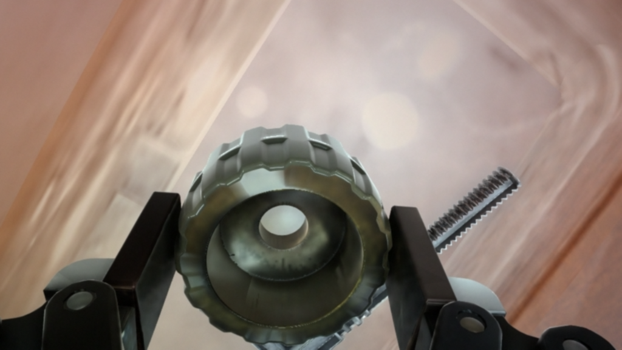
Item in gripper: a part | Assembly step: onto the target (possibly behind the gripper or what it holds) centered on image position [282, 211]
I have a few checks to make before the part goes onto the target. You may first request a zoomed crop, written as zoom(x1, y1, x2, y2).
zoom(140, 90, 400, 350)
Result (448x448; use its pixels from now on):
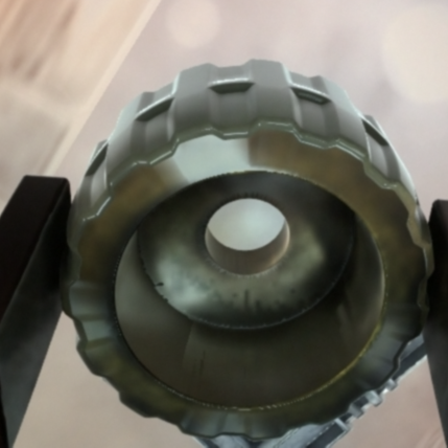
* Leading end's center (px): [245, 213]
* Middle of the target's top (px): [246, 209]
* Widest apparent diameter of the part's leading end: 319 px
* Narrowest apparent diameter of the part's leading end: 287 px
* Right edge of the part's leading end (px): [401, 207]
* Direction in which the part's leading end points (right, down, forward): [-0.10, -0.35, 0.93]
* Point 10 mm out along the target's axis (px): [246, 229]
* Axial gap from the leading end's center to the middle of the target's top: 3.0 mm
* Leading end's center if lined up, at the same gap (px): [246, 215]
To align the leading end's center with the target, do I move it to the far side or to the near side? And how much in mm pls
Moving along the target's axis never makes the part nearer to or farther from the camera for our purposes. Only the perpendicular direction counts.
Far side, 0.5 mm
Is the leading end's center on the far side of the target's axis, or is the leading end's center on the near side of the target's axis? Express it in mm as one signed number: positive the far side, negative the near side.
-0.5
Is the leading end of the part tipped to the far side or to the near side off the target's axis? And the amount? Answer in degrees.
Near side, 4°
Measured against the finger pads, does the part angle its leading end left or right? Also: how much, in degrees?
Left, 4°
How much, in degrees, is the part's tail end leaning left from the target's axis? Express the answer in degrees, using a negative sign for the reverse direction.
-2
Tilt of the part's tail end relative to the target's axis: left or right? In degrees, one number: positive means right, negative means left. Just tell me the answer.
2
